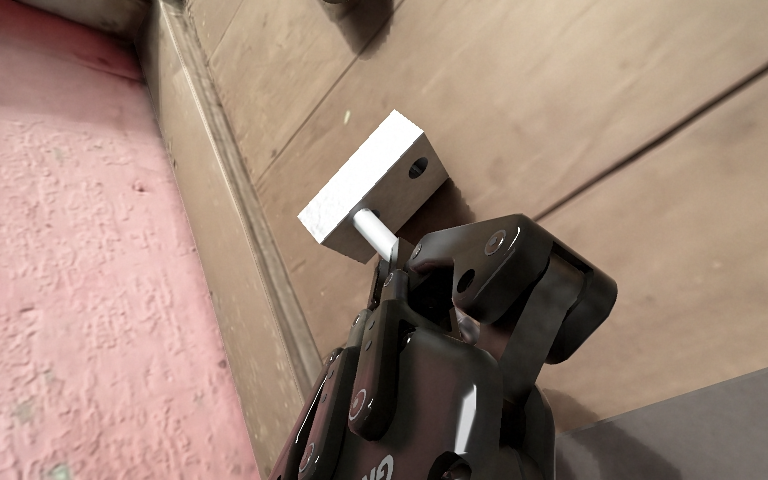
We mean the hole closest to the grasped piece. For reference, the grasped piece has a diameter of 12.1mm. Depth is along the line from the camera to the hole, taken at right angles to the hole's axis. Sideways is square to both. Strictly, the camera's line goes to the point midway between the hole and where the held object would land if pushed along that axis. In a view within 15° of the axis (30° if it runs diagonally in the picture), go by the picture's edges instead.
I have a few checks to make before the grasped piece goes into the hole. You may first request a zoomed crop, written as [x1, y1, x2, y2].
[290, 170, 390, 270]
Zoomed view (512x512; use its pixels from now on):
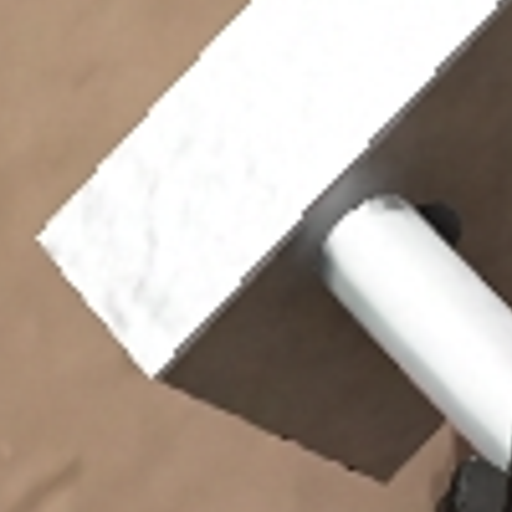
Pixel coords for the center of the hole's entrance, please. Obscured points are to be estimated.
(411, 252)
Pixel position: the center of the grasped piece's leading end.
(361, 238)
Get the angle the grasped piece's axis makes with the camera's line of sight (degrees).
62°
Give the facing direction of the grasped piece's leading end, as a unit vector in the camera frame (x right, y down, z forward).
[-0.64, -0.67, 0.38]
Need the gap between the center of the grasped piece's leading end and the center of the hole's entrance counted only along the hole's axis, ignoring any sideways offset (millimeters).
0.6 mm
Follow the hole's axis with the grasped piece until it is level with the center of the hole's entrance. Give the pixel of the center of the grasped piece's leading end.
(357, 235)
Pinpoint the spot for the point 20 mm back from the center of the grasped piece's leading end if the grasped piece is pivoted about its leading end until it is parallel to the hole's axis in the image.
(476, 360)
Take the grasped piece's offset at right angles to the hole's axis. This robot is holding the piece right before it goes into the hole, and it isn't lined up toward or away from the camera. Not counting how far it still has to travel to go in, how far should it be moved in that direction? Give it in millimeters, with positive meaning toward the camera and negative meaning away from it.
-9.9 mm
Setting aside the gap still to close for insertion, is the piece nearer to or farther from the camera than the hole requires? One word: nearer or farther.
nearer
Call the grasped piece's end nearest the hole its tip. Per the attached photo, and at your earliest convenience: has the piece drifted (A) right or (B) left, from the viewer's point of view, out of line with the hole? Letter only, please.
B
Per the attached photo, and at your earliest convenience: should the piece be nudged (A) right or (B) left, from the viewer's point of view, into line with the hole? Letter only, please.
A
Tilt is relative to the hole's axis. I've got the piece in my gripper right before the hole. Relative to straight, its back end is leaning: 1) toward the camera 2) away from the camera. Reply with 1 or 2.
2
